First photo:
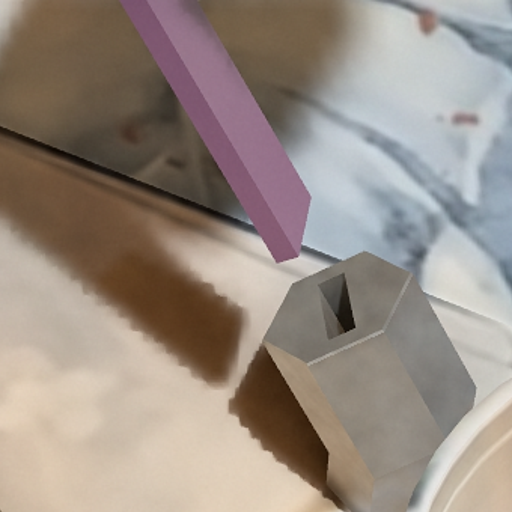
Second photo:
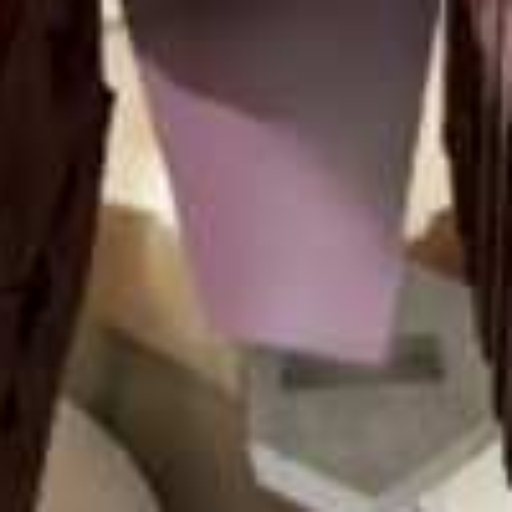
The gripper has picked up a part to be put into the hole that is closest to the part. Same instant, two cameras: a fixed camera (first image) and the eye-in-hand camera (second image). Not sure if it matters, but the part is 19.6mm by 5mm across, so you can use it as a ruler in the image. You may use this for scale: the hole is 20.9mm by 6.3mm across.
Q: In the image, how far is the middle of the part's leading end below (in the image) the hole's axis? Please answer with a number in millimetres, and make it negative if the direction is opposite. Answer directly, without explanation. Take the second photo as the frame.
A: 2.4

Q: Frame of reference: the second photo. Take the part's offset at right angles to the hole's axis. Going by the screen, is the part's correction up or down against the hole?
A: The correction is up on the screen.

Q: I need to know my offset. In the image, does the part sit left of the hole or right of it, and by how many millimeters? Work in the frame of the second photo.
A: Left of it, 7.6 mm

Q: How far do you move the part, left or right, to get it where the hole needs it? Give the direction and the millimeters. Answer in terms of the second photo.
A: 7.6 mm right

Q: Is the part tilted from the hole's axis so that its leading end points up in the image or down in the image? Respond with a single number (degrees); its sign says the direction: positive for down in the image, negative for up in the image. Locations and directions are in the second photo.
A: 0

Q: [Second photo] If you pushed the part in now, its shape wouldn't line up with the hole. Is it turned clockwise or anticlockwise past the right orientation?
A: It's turned clockwise past it.

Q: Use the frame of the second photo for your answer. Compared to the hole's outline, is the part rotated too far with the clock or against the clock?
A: with
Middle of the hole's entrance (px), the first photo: (336, 306)
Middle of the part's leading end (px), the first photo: (294, 229)
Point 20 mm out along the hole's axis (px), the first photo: (295, 235)
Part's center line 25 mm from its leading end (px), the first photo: (239, 137)
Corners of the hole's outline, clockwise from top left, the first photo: (317, 284), (344, 272), (355, 327), (328, 340)
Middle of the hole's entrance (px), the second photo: (363, 361)
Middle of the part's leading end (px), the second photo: (299, 327)
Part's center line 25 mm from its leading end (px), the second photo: (296, 257)
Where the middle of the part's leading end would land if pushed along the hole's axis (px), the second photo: (303, 380)
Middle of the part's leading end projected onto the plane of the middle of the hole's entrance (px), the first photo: (348, 323)
